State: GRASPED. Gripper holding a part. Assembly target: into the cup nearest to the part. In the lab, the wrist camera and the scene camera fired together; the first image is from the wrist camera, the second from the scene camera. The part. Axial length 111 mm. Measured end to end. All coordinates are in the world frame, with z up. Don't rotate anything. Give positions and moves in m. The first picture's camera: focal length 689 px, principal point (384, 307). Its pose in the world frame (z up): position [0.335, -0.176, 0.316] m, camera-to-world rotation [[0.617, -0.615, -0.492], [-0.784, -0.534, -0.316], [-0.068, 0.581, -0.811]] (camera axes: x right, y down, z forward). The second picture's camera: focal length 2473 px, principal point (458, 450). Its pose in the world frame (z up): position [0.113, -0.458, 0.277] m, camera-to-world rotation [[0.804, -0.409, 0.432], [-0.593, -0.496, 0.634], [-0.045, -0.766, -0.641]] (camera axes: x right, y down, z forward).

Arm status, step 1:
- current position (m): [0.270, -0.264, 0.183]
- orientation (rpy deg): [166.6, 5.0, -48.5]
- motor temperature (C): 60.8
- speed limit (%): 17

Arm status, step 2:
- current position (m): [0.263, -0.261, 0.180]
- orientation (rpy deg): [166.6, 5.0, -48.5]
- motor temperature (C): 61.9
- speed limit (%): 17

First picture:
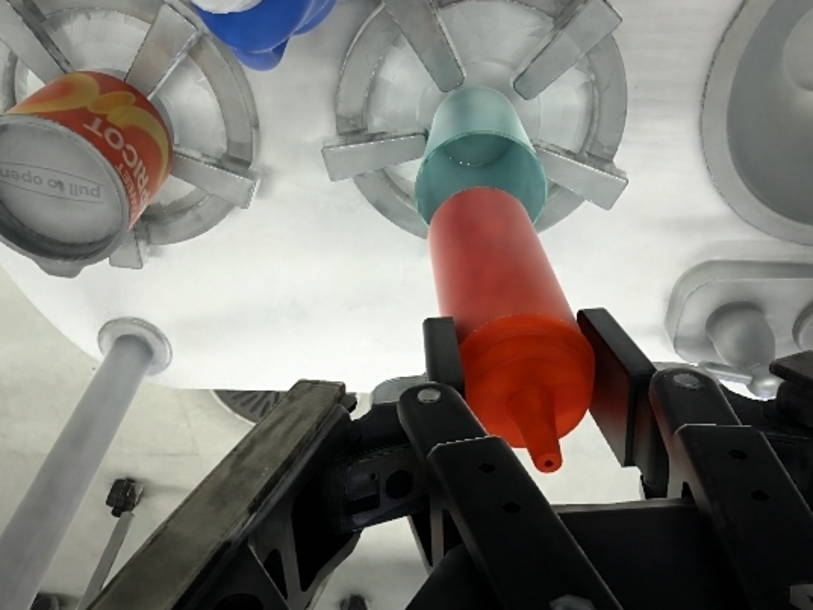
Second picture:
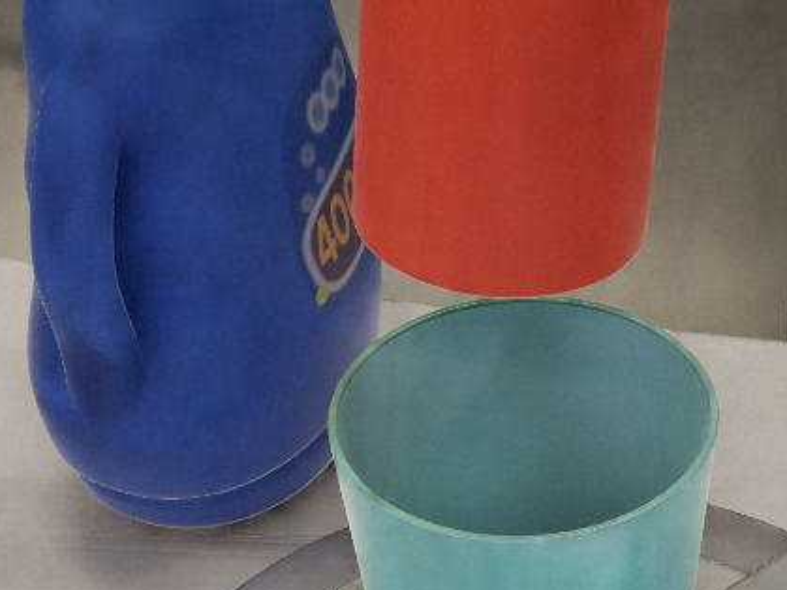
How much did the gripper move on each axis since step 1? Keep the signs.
[-0.007, 0.003, -0.003]
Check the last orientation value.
[166.6, 5.0, -48.5]
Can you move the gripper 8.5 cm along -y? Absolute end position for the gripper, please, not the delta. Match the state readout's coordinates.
[0.263, -0.346, 0.180]
